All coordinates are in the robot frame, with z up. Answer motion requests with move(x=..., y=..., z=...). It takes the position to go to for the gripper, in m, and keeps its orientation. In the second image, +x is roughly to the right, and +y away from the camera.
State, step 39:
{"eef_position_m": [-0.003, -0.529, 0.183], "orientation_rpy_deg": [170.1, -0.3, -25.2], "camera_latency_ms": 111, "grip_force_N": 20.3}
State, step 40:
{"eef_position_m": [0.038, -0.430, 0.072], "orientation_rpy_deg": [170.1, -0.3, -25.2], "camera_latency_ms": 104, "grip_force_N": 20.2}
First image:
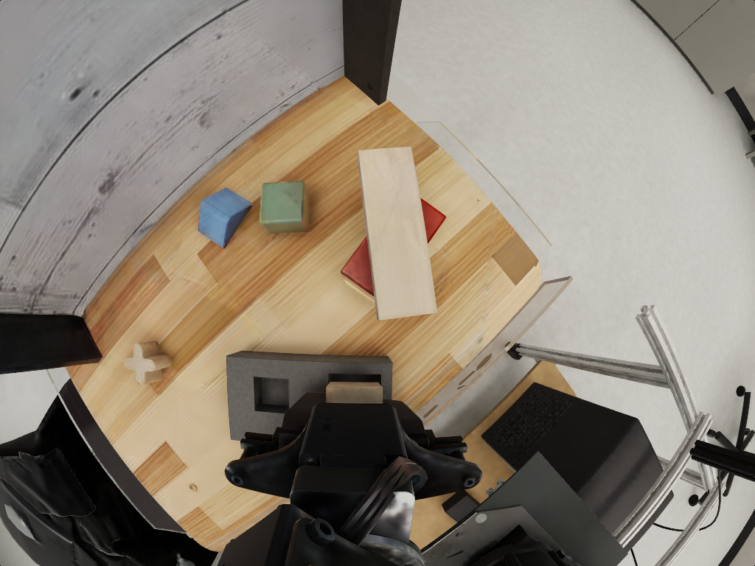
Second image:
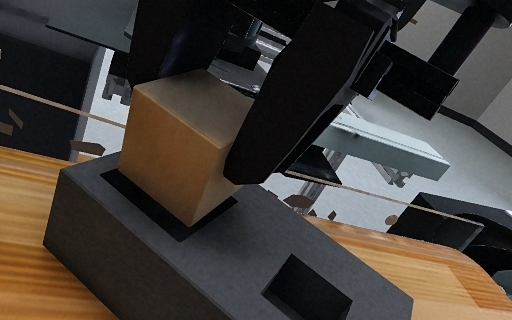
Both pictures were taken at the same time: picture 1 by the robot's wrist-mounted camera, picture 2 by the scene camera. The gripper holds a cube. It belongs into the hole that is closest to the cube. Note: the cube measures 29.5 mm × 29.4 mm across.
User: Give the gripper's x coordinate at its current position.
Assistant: 0.038 m

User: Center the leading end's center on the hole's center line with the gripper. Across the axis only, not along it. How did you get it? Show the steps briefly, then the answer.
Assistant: Now at [0.038, -0.430, 0.072]
Move by [-0.001, -0.003, 0.000]
x: 0.038 - 0.001 = 0.037
y: -0.430 - 0.003 = -0.433
z: 0.072 + 0.000 = 0.072
So: move(x=0.037, y=-0.433, z=0.072)
